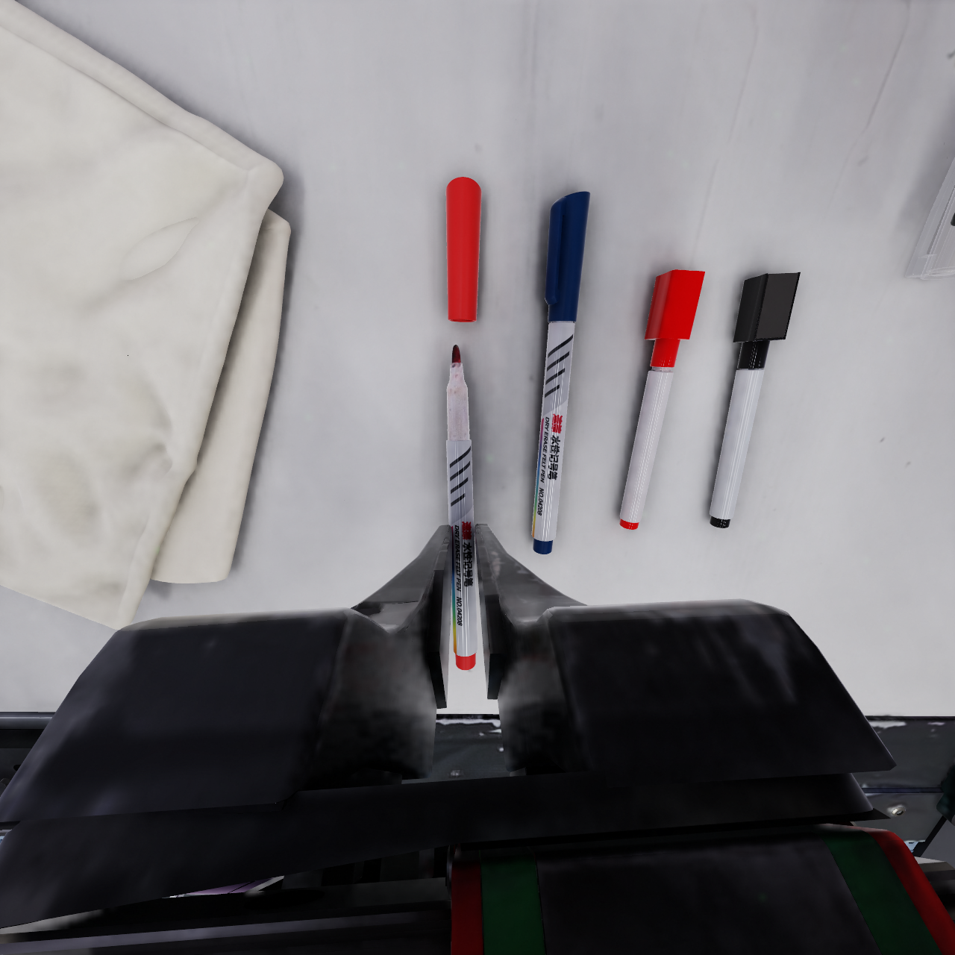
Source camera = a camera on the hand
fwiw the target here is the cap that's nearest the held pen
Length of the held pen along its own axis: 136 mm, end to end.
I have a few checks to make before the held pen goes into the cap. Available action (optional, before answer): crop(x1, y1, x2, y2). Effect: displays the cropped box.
crop(380, 310, 530, 460)
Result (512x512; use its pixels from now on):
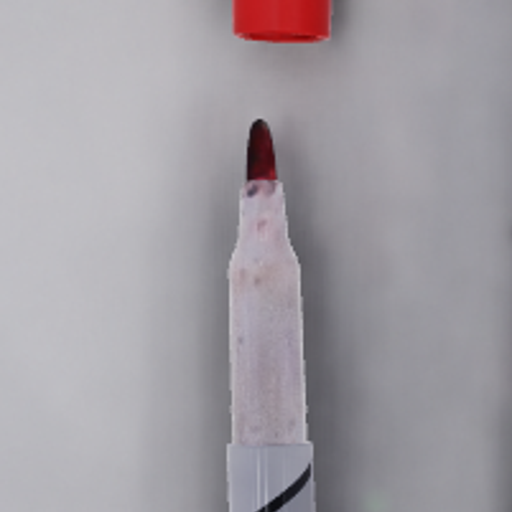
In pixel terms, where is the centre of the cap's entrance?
[281, 38]
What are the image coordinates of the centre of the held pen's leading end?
[259, 119]
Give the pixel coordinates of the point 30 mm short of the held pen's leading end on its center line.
[268, 389]
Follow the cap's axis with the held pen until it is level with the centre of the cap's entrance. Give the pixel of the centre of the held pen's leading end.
[260, 35]
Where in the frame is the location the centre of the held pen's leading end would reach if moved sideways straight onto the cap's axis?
[280, 120]
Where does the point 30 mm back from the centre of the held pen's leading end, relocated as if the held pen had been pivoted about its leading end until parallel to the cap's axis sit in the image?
[257, 384]
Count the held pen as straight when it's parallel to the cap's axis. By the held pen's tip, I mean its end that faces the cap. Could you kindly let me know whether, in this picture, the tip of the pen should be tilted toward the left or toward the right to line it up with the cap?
The tip should be tilted toward the right.
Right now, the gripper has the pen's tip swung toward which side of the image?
Left
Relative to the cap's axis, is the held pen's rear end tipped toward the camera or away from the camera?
Toward
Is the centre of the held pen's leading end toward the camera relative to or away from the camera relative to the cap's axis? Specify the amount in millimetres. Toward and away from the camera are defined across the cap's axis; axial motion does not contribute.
Hard to tell from this view: probably between 5.0 mm toward and 8.0 mm away. A closer look or another angle would help.
